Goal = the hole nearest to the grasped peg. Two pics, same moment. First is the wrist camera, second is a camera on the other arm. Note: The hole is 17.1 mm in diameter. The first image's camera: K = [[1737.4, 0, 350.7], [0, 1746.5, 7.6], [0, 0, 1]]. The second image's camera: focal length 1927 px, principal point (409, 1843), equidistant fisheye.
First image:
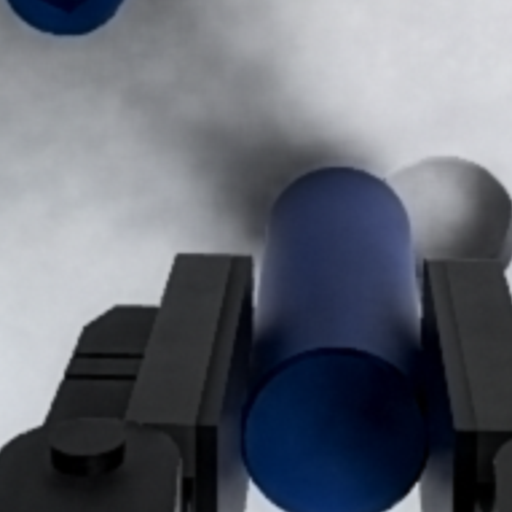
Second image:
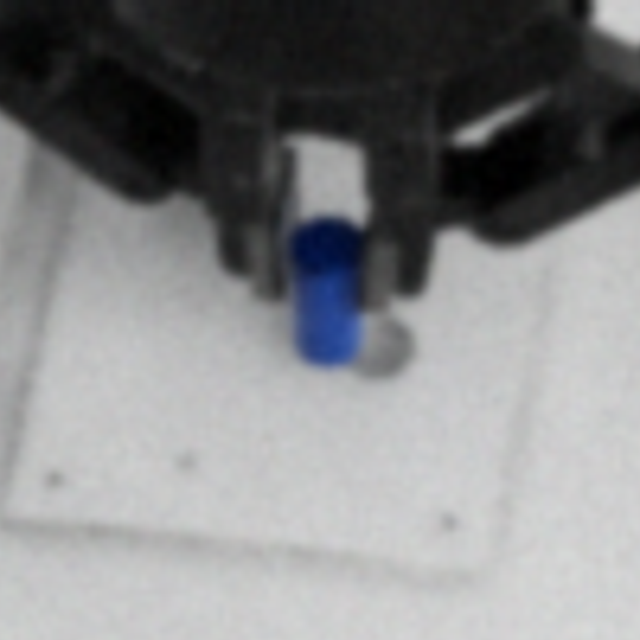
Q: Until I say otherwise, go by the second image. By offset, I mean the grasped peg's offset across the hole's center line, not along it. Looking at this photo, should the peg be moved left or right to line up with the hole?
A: It should be moved right.
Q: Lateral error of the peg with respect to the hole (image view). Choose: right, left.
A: Left
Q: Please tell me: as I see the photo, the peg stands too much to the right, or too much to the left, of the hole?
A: Too much to the left
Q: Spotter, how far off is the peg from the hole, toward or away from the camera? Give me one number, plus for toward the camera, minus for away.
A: -1.4 mm
